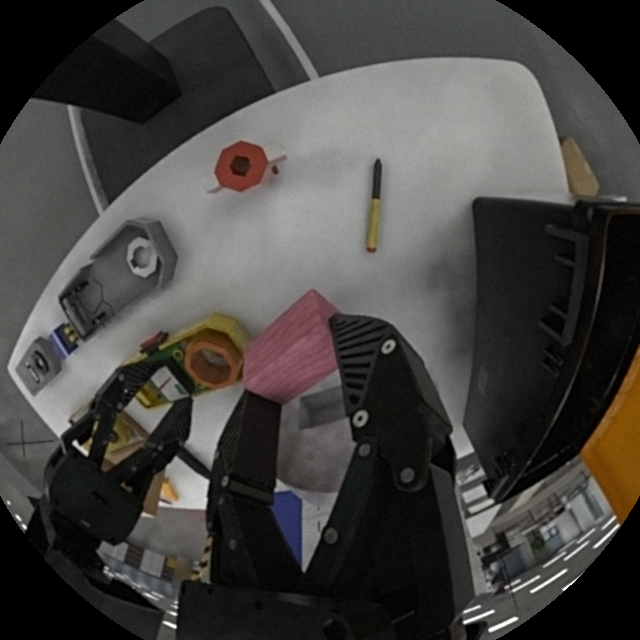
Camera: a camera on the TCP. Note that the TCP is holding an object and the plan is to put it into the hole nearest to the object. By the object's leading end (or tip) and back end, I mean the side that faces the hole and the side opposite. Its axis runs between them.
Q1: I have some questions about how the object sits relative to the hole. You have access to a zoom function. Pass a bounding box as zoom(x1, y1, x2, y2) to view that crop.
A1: zoom(220, 240, 450, 470)
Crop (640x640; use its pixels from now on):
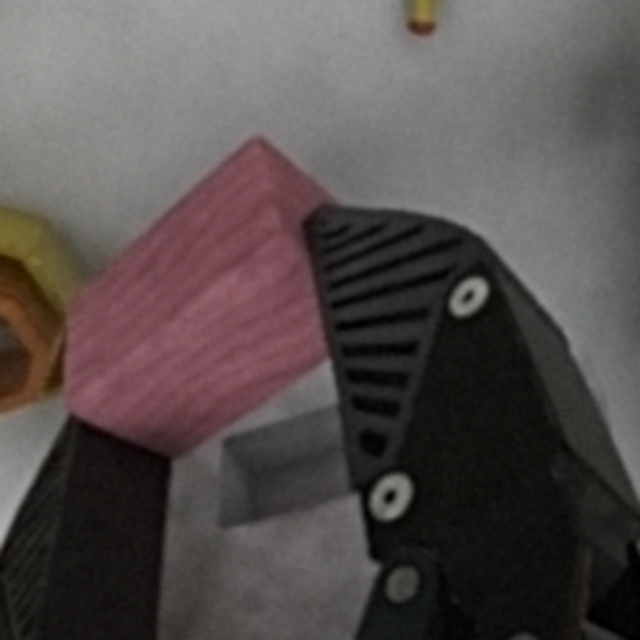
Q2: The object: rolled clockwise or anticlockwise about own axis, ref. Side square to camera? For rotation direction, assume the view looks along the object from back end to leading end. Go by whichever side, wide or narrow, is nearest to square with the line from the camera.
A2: Clockwise
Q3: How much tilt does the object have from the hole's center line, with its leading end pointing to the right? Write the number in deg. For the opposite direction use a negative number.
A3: 24
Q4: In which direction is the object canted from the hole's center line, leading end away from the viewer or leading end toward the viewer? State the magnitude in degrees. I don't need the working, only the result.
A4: 10° away
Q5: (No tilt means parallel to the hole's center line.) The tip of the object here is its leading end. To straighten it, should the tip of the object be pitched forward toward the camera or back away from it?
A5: The tip should be pitched forward toward the camera.
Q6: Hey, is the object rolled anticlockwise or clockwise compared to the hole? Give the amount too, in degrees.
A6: 0°
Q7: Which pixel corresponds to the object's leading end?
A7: [265, 341]
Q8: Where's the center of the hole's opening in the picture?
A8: [333, 449]
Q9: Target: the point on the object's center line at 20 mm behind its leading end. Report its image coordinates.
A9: [203, 302]
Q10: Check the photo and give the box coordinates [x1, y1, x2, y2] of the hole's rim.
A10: [218, 368, 467, 531]
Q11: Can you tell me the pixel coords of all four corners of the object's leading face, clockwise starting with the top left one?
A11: [168, 356], [354, 212], [396, 318], [177, 464]
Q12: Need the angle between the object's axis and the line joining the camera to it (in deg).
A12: 51
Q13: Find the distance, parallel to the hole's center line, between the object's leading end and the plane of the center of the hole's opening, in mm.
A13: 40.9 mm
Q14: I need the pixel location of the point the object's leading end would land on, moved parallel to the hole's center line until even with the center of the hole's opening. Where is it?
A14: [323, 455]
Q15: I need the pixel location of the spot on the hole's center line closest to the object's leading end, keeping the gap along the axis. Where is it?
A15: [276, 334]
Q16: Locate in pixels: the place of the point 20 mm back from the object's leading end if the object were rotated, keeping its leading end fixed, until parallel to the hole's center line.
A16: [230, 272]
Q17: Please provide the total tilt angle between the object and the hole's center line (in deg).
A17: 26
